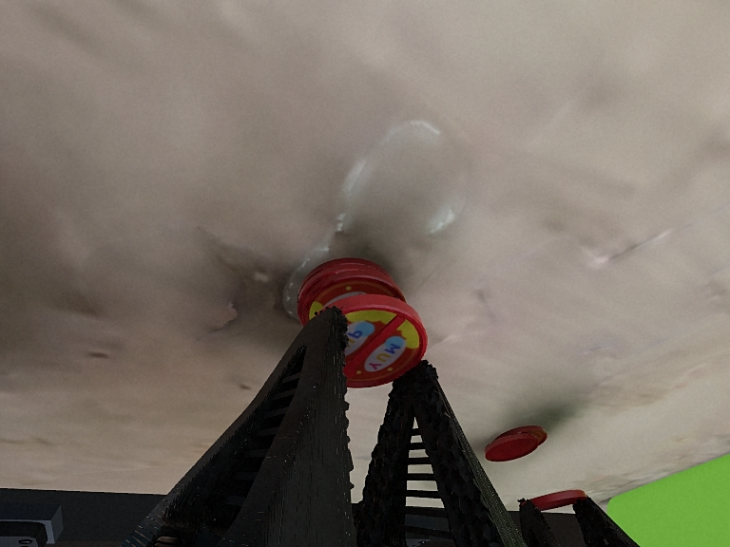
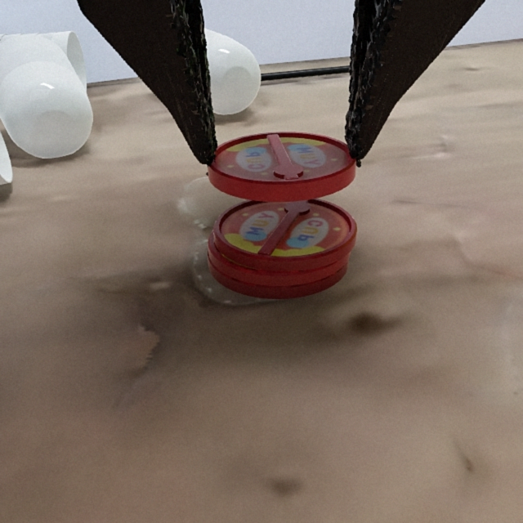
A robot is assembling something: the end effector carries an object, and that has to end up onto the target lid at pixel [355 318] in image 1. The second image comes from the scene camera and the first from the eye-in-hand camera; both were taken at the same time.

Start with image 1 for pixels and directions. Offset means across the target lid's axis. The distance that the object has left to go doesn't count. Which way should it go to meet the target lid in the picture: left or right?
Left

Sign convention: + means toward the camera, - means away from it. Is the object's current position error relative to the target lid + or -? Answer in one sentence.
The error is +.
